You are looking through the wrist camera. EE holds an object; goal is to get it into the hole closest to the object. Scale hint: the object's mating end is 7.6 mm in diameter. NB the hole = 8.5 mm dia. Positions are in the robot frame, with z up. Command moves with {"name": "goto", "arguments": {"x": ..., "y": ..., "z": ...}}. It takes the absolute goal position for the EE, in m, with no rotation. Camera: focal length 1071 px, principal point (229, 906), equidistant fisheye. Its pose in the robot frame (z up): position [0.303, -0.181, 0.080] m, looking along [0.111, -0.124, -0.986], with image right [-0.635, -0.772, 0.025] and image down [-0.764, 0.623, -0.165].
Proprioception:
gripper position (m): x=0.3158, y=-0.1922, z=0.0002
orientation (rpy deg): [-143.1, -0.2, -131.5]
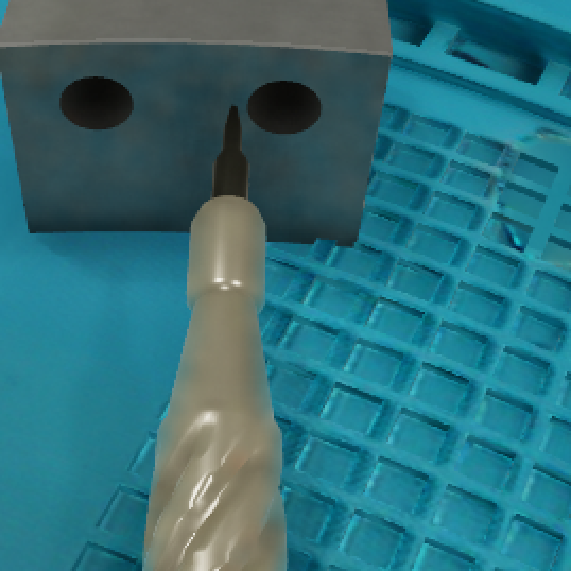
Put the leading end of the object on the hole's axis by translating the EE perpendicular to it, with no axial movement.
{"name": "goto", "arguments": {"x": 0.3120, "y": -0.1965, "z": -0.0018}}
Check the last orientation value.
[-143.1, -0.2, -131.5]
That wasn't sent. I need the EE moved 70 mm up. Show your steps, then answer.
Now at x=0.3158, y=-0.1922, z=0.0002
Move by x=0.0000, y=0.0000, z=0.0700
x: 0.3158 + 0.0000 = 0.3158
y: -0.1922 + 0.0000 = -0.1922
z: 0.0002 + 0.0700 = 0.0702
Answer: {"name": "goto", "arguments": {"x": 0.3158, "y": -0.1922, "z": 0.0702}}
